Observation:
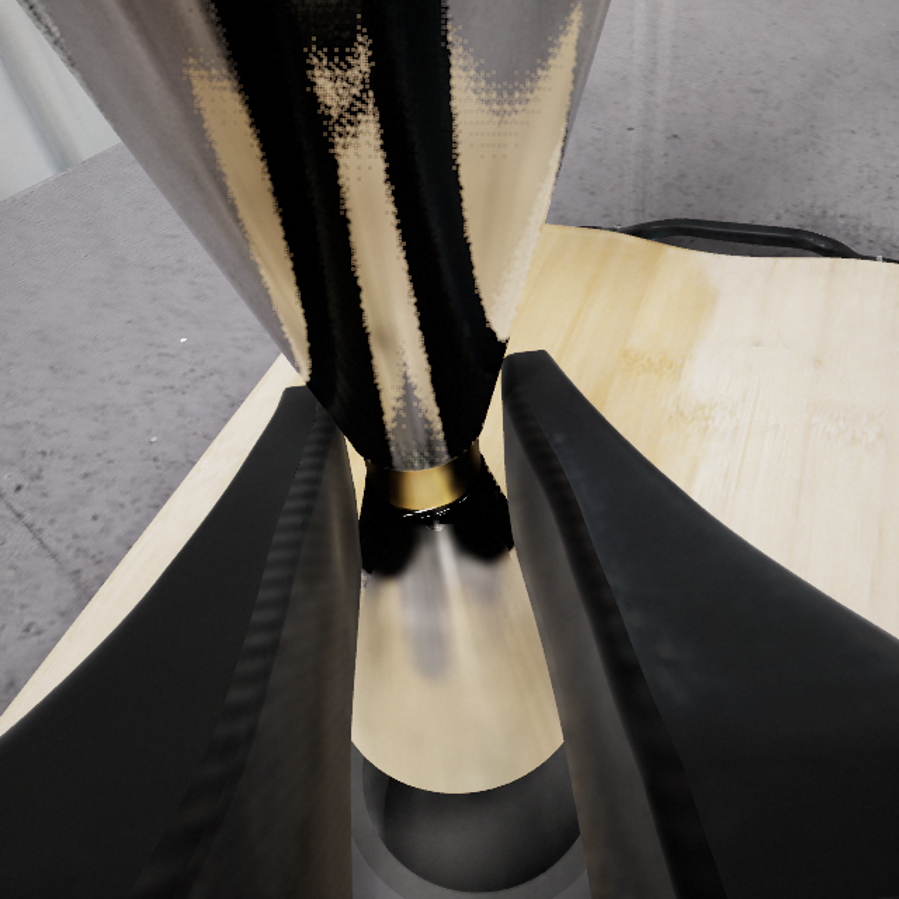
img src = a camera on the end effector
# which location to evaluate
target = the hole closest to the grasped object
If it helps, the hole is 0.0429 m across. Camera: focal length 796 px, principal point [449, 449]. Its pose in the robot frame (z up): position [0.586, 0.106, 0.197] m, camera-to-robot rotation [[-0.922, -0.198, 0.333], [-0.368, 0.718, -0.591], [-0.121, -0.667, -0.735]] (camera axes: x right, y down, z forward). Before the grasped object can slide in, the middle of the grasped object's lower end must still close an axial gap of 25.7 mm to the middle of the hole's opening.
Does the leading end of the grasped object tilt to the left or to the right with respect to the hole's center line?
Left
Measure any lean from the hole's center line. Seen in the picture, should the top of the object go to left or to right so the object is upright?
left
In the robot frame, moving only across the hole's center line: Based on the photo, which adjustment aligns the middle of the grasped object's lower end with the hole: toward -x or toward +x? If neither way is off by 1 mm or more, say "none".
-x
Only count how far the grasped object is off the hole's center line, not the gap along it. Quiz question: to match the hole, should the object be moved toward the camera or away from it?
Toward it
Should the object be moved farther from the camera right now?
No
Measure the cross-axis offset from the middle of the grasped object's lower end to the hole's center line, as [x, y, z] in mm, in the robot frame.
[-2.7, 5.6, 0.0]
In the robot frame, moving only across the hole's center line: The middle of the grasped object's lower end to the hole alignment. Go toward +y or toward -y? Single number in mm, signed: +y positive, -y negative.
5.6
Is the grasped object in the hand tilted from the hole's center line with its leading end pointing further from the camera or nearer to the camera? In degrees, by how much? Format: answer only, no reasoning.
1° nearer
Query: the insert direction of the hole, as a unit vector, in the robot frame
[0.00, 0.00, -1.00]
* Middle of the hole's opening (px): [478, 761]
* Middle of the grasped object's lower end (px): [459, 664]
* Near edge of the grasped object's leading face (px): [490, 789]
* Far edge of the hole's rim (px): [453, 657]
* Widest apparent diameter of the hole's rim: 240 px
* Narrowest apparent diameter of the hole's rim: 233 px
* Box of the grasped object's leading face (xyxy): [334, 560, 588, 793]
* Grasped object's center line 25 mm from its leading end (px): [444, 577]
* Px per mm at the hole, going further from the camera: 5.5
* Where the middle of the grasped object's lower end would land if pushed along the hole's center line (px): [475, 728]
